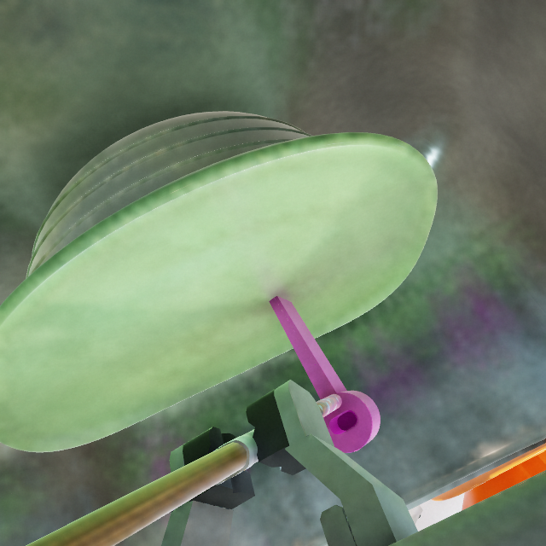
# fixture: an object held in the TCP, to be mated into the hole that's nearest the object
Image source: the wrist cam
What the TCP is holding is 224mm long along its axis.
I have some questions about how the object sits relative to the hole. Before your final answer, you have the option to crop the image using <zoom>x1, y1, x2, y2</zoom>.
<zoom>270, 360, 370, 460</zoom>
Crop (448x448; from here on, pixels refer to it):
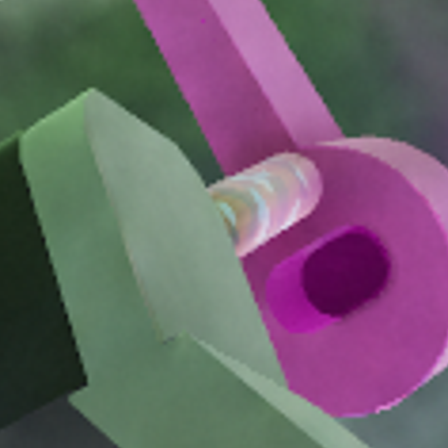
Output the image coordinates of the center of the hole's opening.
(327, 279)
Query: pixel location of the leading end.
(266, 200)
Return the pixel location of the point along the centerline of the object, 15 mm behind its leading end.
(234, 217)
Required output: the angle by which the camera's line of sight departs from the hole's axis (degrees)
15 degrees
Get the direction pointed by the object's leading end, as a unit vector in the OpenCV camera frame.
[0.34, 0.15, 0.93]
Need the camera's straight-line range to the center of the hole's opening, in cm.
23.1 cm
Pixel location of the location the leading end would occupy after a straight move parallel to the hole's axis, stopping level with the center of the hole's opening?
(269, 199)
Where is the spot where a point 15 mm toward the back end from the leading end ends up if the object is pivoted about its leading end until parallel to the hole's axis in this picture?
(229, 209)
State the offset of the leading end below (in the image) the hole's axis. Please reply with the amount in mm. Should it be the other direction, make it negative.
-8
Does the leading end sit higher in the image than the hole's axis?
yes
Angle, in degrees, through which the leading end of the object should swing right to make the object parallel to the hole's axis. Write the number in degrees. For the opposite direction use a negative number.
2
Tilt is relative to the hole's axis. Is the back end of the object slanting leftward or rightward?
It slants rightward.
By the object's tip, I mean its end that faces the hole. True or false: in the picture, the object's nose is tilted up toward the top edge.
True
